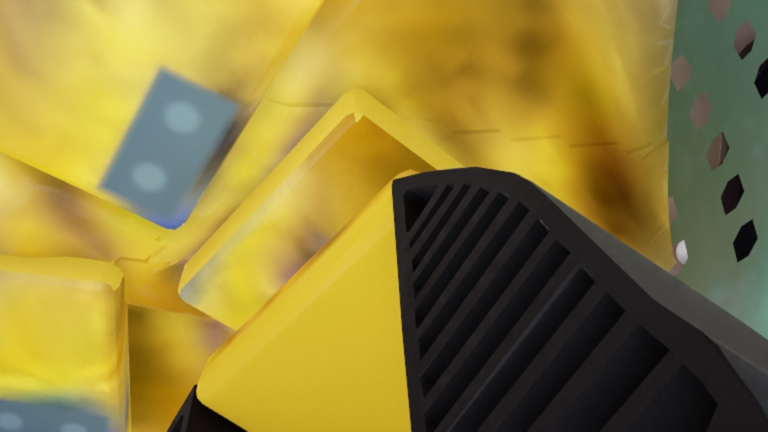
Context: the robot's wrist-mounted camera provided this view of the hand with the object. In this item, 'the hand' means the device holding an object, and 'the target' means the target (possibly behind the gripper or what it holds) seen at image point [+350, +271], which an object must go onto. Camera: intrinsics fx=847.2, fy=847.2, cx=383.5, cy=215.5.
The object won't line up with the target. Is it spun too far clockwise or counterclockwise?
It's spun 2° too far counterclockwise.
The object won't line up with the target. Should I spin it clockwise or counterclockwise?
Spin it 2° clockwise.
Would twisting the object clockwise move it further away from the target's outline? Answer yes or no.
No
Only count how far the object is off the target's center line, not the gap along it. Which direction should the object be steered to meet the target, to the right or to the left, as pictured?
It should be steered to the left.
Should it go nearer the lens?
No
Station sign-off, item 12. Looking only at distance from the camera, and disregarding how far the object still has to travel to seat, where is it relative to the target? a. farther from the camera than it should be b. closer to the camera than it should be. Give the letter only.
b
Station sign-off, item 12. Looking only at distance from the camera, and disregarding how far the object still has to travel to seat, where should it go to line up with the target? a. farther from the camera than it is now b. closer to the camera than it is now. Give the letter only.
a
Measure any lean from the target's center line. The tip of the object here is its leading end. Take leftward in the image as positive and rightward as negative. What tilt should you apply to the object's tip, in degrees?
8°
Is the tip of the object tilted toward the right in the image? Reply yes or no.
yes
